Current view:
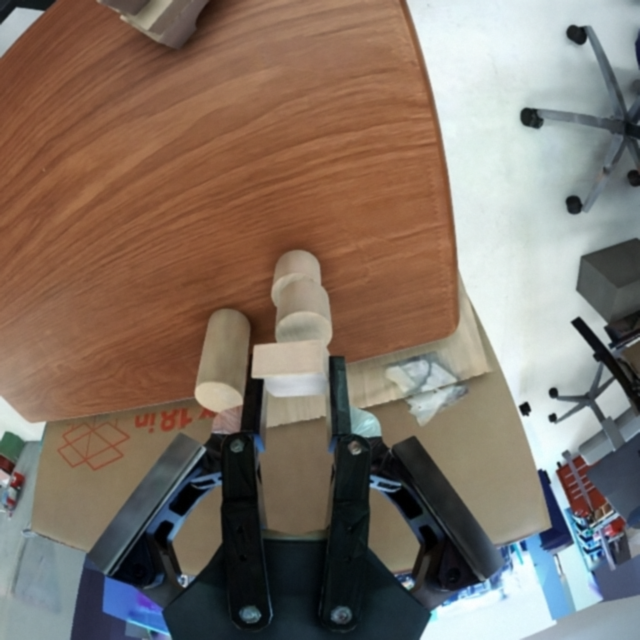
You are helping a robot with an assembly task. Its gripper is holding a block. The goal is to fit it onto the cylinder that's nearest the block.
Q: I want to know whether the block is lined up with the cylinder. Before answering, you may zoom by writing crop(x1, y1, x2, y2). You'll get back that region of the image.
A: crop(210, 270, 370, 430)
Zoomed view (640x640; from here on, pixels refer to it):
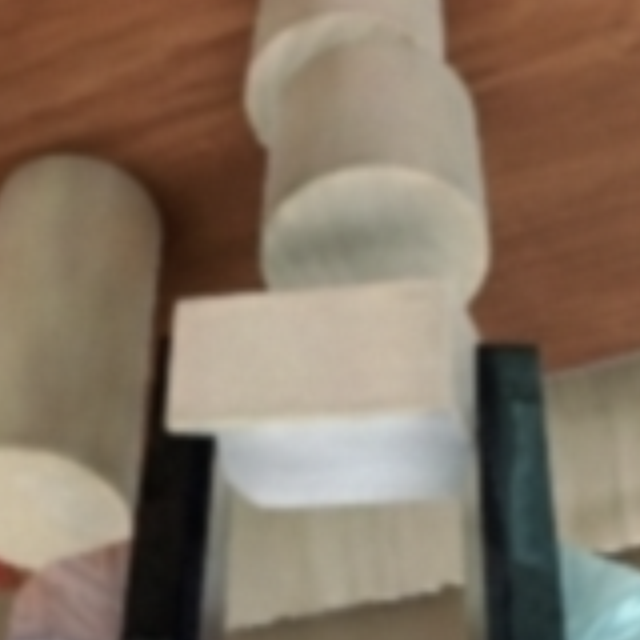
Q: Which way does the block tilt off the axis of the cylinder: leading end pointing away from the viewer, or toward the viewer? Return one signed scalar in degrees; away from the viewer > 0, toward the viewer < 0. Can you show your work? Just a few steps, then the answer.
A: Leading end at (345, 341)
10 mm back along its center line: (343, 425)
If it were straight, that would be at (344, 406)
The difference has a component of 24.3 px away from the viewer
At about 6.32 px/mm, that's 24.3 / 6.32 = 3.8 mm
Its tail end leans asin(3.8 / 10) = 22° that way, so its leading end points toward the viewer
=> -22
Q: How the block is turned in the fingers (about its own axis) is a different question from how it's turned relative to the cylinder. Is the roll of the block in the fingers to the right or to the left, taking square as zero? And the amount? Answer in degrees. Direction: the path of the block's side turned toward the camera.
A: Left, 15 degrees
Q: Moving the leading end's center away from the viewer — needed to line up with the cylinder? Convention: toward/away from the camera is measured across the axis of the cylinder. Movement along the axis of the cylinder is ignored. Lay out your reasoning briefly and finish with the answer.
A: Leading end at (345, 341), cylinder at (375, 261)
Gap along the axis ≈ 18.3 mm
Pushed straight on, it lands at (348, 237)
Its miss has a component of 24.4 px toward the viewer
Scale that way ≈ 6.23 px/mm
Offset = 24.4 / 6.23 = 3.9 mm
=> Yes
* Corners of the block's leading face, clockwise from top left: (171, 297), (451, 270), (499, 377), (261, 396)
